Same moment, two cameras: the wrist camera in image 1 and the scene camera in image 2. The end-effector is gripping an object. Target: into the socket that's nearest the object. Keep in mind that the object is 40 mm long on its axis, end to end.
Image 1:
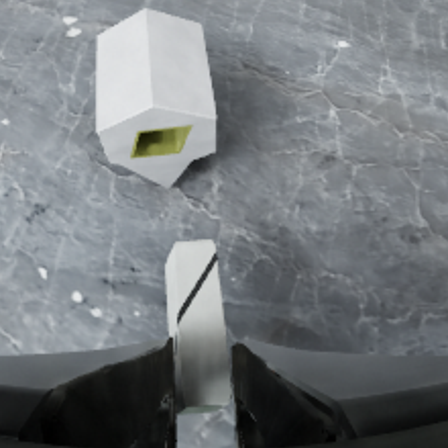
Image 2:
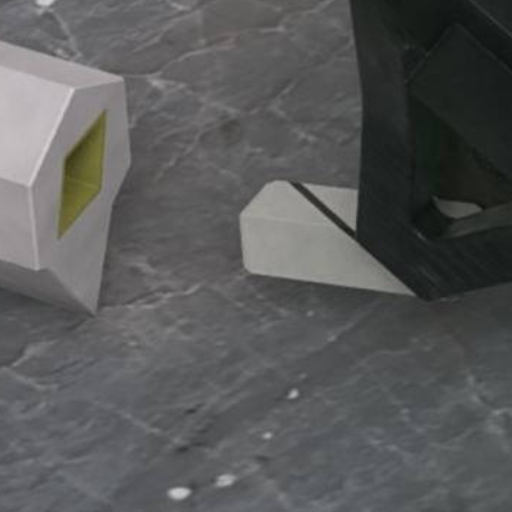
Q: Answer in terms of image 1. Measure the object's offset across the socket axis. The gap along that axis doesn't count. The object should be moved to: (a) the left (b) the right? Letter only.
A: a

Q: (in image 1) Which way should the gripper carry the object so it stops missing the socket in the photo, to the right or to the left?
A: It should carry it to the left.

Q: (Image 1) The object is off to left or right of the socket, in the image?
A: Right

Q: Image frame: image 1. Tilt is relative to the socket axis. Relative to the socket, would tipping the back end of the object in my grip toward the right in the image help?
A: Yes

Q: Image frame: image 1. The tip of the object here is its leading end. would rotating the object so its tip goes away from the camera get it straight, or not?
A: no

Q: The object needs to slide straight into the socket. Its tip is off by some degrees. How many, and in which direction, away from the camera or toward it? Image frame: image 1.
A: 13 degrees, away from the camera.

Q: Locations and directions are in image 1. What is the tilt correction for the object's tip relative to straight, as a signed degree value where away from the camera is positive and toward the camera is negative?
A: -13°

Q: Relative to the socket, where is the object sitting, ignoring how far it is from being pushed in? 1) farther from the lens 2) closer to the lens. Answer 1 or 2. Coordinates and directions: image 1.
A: 1
